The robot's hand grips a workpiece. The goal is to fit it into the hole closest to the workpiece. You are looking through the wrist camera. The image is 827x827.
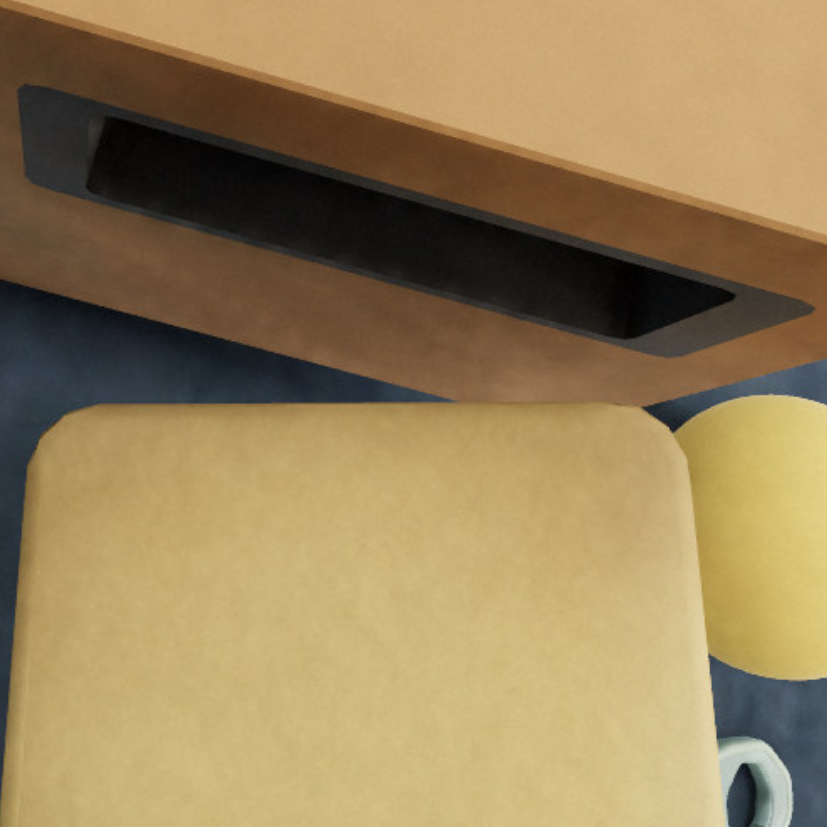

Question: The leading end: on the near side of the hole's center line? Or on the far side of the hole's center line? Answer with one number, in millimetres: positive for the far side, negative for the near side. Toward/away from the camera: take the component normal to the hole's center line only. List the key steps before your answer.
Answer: Leading end at [354, 422], hole at [390, 240]
Gap along the axis ≈ 21.7 mm
Pushed straight in, it lands at [392, 247]
Its miss has a component of 6.9 px to the far side
Scale that way ≈ 2.34 px/mm
Offset = 6.9 / 2.34 = 2.9 mm
Final answer: 2.9

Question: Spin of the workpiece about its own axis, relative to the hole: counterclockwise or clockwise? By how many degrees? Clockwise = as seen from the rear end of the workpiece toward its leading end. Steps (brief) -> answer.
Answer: Across its leading end, its midline runs from [83, 423] to [629, 421]
Matched to the hole, that would run from [77, 411] to [611, 432]
So it's rolled about 13° counterclockwise
Final answer: Counterclockwise, 13°

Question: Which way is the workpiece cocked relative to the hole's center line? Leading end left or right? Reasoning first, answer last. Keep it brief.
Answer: Leading end at [354, 422]
30 mm back along its center line: [356, 700]
If it were straight, that would be at [294, 691]
The difference has a component of 62.0 px right
At about 9.26 px/mm, that's 62.0 / 9.26 = 6.7 mm
Its rear end leans asin(6.7 / 30) = 13° that way, so its leading end points left
Final answer: Left

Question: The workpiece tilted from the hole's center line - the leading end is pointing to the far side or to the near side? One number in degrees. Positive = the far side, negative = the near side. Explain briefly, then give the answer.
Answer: If it were straight, the workpiece would be seen about 82° from end-on
It's seen about 79° from end-on
Its rear end leans 82 - 79 = 3° to the near side, so its leading end points to the far side
Final answer: 3
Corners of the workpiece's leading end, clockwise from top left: [57, 400], [654, 397], [609, 442], [105, 443]
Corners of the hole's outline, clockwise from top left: [90, 110], [746, 295], [626, 341], [85, 192]
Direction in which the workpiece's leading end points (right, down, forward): [0.01, -0.93, 0.36]
